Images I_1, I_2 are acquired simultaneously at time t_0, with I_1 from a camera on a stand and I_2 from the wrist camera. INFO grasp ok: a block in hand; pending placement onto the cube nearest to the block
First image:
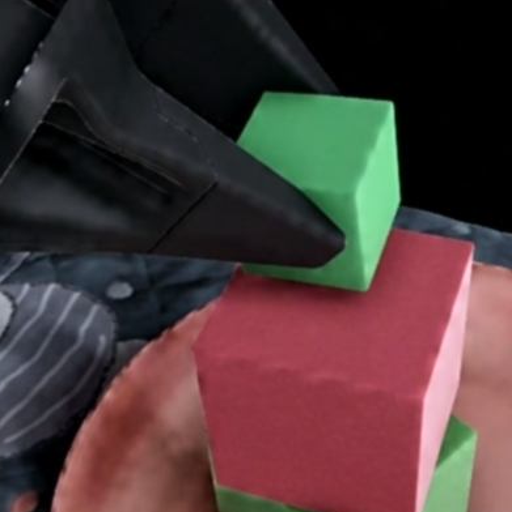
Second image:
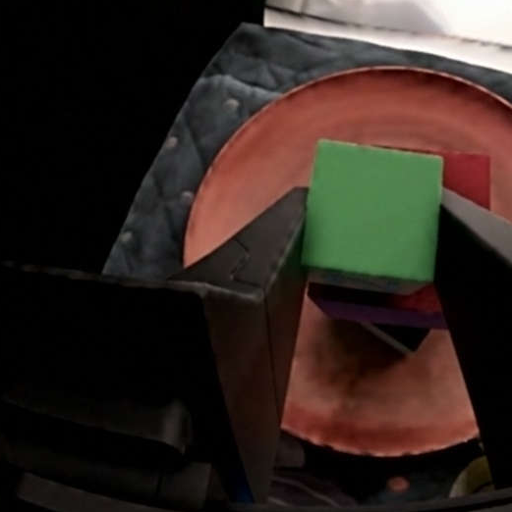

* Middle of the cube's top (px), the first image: (339,291)
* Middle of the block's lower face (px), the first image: (323,236)
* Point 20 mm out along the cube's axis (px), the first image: (337,219)
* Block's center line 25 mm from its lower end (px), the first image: (309,151)
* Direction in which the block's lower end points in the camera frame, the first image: [0.15, 0.65, 0.74]
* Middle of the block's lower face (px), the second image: (363,237)
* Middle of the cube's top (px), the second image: (405,223)
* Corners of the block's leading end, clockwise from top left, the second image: (319,181), (419,195), (409,295), (302,280)
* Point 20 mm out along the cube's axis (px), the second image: (409,197)
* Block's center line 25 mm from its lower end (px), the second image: (372,212)
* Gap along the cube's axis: 5.1 mm
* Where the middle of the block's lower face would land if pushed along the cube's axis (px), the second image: (364,242)
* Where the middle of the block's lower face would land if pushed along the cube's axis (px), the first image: (323,253)

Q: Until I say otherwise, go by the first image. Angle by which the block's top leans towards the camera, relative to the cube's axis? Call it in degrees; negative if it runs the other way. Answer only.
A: 6

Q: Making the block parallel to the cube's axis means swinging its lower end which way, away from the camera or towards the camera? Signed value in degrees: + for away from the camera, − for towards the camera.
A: -6

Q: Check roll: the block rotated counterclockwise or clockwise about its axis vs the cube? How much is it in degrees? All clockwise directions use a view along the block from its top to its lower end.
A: 0°

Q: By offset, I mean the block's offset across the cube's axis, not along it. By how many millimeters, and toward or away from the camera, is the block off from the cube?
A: 12.8 mm away from the camera.

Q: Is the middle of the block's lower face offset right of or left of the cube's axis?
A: Left

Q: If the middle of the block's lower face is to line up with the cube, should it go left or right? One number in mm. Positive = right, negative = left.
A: 3.2

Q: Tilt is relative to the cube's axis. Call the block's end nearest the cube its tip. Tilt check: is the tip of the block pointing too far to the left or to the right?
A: right

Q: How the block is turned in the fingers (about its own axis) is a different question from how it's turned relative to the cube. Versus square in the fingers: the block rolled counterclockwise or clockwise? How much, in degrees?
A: Clockwise, 9°
